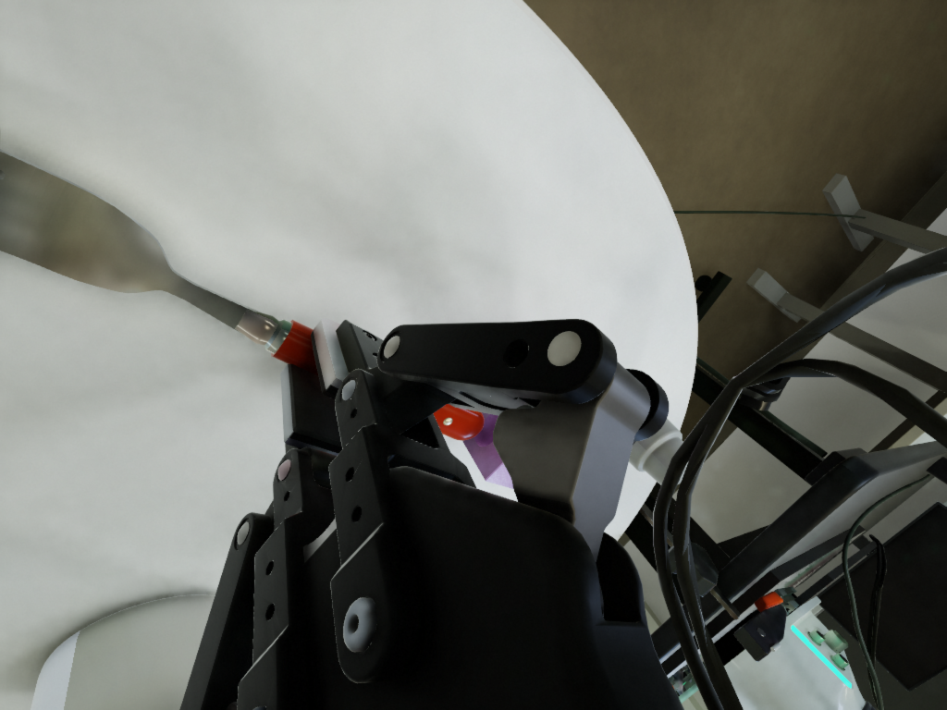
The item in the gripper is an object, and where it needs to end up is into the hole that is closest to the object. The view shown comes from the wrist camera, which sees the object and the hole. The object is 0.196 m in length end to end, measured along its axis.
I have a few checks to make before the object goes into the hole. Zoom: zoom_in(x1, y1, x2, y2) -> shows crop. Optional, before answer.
zoom_in(430, 380, 530, 480)
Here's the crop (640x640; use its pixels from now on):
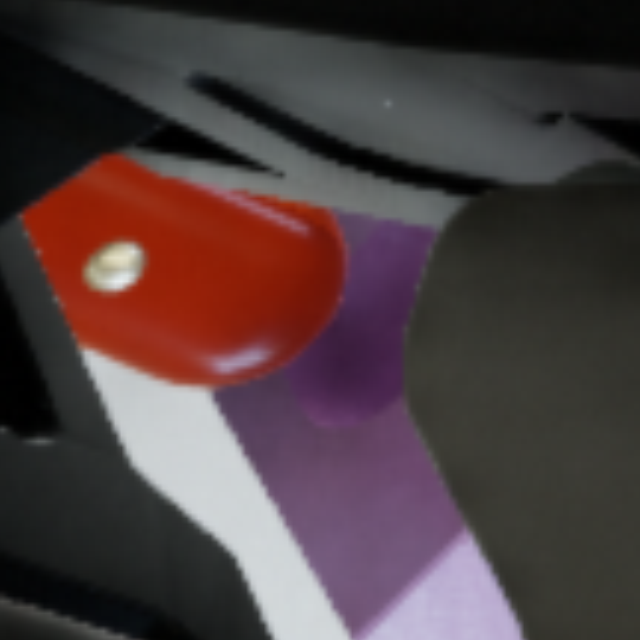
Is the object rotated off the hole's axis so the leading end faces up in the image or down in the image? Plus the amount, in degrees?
Down, 1°
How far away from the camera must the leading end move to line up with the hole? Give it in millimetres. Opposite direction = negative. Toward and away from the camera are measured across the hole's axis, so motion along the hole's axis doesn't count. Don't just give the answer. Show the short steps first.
Leading end at [312, 315], hole at [392, 306]
Gap along the axis ≈ 2.4 mm
Pushed straight in, it lands at [332, 324]
Its miss has a component of 48.8 px away from the camera
Scale that way ≈ 11.23 px/mm
Offset = 48.8 / 11.23 = 4.3 mm
Final answer: -4.3
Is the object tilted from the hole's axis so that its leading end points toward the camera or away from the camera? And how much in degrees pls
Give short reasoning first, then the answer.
If it were straight, the object would be seen about 40° from end-on
It's seen about 51° from end-on
Its tail end leans 51 - 40 = 11° away from the camera, so its leading end points toward the camera
Final answer: Toward, 11°
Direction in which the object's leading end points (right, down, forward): [0.71, 0.42, 0.56]
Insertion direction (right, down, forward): [0.60, 0.37, 0.71]
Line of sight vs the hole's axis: 38°
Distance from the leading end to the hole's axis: 5.1 mm
